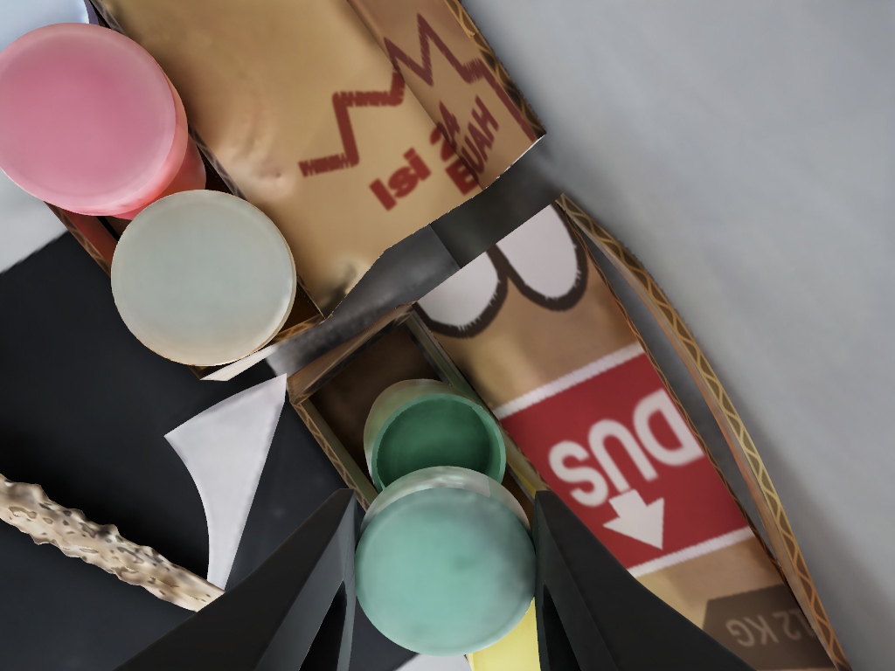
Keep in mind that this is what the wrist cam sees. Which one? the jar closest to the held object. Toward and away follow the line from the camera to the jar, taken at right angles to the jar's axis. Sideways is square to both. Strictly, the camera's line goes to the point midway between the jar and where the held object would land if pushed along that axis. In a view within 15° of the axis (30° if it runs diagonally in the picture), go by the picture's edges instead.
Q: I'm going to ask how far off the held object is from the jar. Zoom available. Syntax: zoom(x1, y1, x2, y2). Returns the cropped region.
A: zoom(240, 261, 650, 671)
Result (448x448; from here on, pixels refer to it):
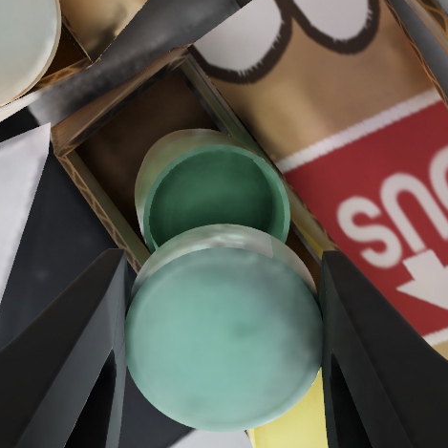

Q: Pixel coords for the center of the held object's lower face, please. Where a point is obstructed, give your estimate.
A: (224,313)

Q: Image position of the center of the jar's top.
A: (217,218)

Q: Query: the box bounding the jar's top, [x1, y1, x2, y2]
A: [143, 144, 290, 292]

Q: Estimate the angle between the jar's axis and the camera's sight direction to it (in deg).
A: 15

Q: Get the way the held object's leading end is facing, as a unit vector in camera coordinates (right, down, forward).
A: [0.00, -0.19, 0.98]

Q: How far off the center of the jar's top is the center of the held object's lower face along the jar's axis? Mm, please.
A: Hard to tell when looking along the axis: probably 2 to 16 mm. A side view would settle it.

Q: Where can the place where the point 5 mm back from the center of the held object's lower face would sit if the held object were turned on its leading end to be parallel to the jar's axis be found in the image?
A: (229,324)

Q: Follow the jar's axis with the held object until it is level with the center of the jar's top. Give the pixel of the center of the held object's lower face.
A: (217,299)

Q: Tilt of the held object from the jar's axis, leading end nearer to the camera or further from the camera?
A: Nearer

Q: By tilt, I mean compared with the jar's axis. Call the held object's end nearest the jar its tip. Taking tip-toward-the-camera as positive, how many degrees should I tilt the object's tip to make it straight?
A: -4 degrees

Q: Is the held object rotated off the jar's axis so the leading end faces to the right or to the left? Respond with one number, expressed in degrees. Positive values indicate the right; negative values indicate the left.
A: +13

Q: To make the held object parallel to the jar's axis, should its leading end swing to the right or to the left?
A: Left

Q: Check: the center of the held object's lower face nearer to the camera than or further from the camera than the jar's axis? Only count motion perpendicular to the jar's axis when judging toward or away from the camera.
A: Further

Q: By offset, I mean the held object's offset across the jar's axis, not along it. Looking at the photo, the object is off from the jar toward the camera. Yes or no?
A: No

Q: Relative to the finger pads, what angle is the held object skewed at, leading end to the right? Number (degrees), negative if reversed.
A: 0
